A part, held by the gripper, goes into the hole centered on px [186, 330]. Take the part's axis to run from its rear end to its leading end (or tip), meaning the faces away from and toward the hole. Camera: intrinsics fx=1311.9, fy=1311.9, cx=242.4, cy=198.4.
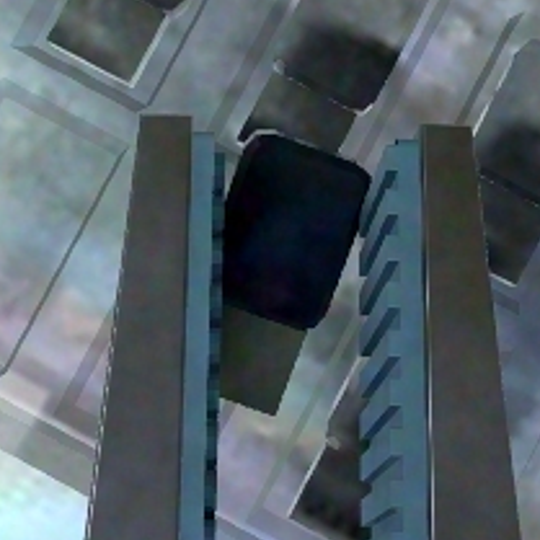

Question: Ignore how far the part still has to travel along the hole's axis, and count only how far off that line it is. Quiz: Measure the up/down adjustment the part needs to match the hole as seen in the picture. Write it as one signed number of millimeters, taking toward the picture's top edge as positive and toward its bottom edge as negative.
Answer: -7.8 mm
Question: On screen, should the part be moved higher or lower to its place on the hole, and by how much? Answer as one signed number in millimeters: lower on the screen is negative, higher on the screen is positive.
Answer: -7.8 mm
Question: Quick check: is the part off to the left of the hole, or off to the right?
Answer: It's off to the right.
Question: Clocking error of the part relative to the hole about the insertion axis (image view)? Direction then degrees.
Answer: CCW 8 deg
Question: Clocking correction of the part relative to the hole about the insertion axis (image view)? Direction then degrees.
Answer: CW 8 deg
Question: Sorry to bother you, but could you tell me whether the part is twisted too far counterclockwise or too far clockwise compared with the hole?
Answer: Counterclockwise
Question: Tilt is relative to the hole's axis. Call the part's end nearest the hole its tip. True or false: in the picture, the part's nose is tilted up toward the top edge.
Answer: True
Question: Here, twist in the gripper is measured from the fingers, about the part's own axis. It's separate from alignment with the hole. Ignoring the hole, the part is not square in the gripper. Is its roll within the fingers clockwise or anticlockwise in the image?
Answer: Clockwise
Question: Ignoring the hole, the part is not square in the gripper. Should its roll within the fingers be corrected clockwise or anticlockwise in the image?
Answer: Anticlockwise
